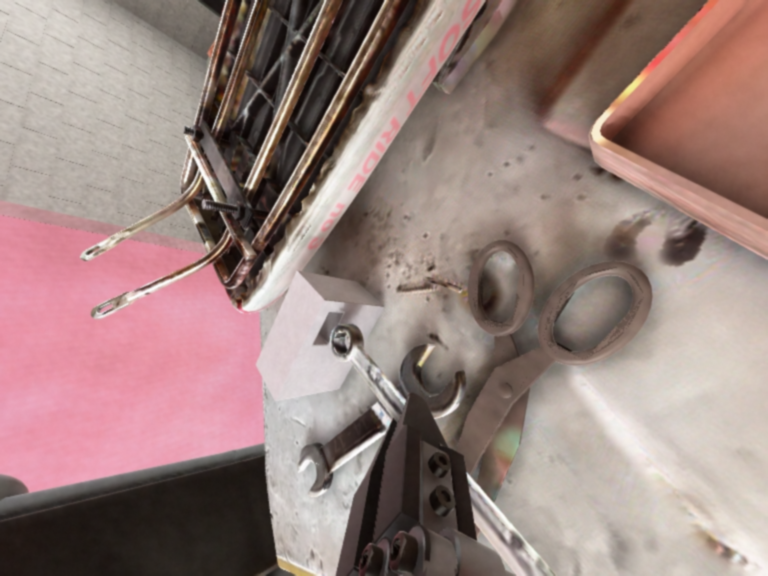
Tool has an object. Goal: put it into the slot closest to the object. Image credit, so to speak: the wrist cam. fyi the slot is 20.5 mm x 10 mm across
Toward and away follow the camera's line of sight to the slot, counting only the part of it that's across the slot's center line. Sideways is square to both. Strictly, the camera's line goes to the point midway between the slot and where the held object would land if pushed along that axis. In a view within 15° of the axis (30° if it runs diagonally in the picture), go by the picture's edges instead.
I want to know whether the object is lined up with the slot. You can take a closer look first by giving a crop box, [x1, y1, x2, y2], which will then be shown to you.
[270, 260, 440, 430]
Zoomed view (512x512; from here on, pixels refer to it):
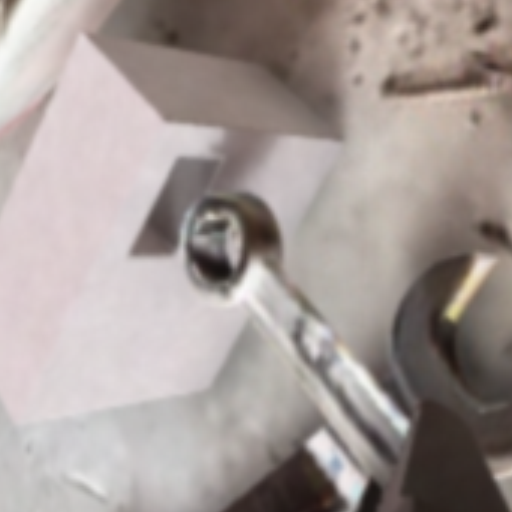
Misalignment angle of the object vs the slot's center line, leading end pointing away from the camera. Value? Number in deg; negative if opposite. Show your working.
If it were straight, the object would be seen about 52° from end-on
It's seen about 54° from end-on
Its back end leans 54 - 52 = 2° away from the camera, so its leading end points toward the camera
Final answer: -2
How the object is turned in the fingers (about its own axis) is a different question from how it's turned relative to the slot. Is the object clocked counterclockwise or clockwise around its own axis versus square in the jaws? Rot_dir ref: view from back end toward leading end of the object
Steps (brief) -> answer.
Across its leading end, its midline runs from x=192, y=235 to x=213, y=189
Square in the fingers, that would run from x=190, y=235 to x=215, y=189
So it's rolled about 6° counterclockwise
Final answer: Counterclockwise
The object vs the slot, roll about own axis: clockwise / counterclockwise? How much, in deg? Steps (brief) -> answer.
Across its leading end, its midline runs from x=192, y=235 to x=213, y=189
Matched to the slot, that would run from x=190, y=235 to x=215, y=189
So it's rolled about 6° counterclockwise
Final answer: Counterclockwise, 6°
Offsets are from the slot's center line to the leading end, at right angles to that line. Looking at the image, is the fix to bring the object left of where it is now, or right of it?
The fix is to bring it left.
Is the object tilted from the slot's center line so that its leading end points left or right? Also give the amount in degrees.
Right, 1°
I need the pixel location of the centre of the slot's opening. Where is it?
x=175, y=207
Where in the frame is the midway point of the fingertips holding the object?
x=410, y=429
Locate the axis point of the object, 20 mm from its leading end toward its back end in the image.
x=268, y=292
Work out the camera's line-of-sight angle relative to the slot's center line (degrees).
51°
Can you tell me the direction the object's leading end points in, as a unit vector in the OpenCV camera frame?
[-0.61, -0.54, 0.58]
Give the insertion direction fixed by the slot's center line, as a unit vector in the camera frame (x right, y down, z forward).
[-0.62, -0.51, 0.60]
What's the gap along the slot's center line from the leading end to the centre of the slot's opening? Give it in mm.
4.2 mm
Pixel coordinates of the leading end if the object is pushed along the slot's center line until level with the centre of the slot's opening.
x=190, y=198
